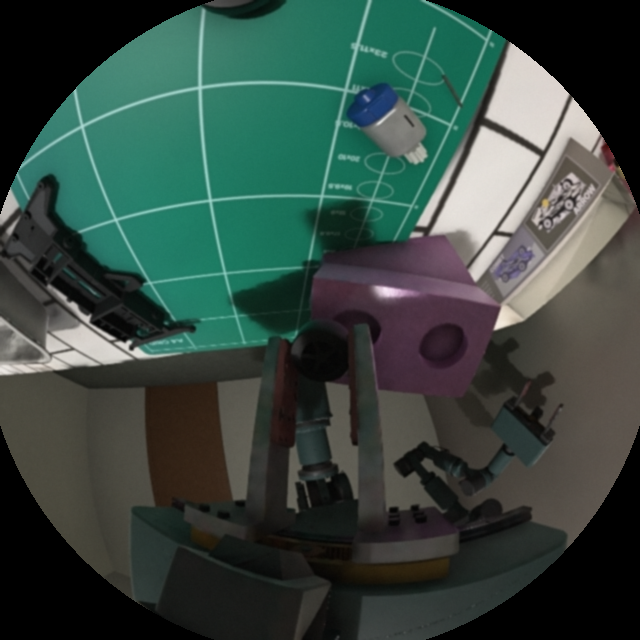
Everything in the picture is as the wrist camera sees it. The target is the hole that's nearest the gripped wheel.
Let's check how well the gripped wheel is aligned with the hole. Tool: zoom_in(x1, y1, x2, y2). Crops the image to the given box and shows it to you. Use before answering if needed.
zoom_in(220, 220, 400, 400)
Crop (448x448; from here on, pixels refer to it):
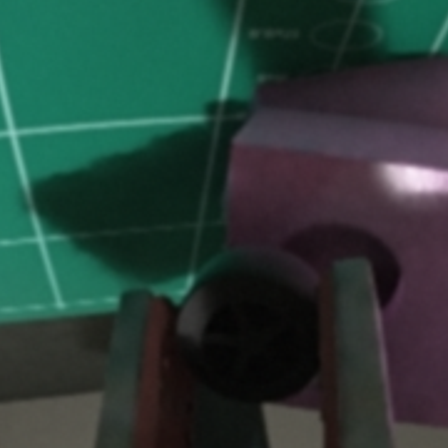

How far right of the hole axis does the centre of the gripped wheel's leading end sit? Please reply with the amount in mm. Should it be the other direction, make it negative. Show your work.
Leading end at [260, 310], hole at [333, 286]
Gap along the axis ≈ 14.6 mm
Pushed straight in, it lands at [274, 270]
Its miss has a component of 61.3 px left
Scale that way ≈ 5.25 px/mm
Offset = 61.3 / 5.25 = 11.7 mm
Answer: -11.7

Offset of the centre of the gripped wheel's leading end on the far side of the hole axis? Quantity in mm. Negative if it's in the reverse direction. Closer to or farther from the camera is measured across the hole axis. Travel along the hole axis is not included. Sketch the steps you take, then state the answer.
Leading end at [260, 310], hole at [333, 286]
Gap along the axis ≈ 14.6 mm
Pushed straight in, it lands at [274, 270]
Its miss has a component of 2.7 px toward the camera
Scale that way ≈ 4.59 px/mm
Offset = 2.7 / 4.59 = 0.6 mm
Answer: -0.6

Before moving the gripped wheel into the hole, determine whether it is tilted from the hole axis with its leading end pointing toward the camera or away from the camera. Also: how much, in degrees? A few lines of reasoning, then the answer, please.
If it were straight, the gripped wheel would be seen about 33° from end-on
It's seen about 29° from end-on
Its back end leans 33 - 29 = 4° toward the camera, so its leading end points away from the camera
Answer: away, 4°

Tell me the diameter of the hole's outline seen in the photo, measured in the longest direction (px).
138 px

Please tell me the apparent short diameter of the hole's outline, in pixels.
120 px

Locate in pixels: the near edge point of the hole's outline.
[349, 224]

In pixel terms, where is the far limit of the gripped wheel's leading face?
[248, 368]

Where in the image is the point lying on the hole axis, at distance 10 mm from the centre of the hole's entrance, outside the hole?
[329, 314]
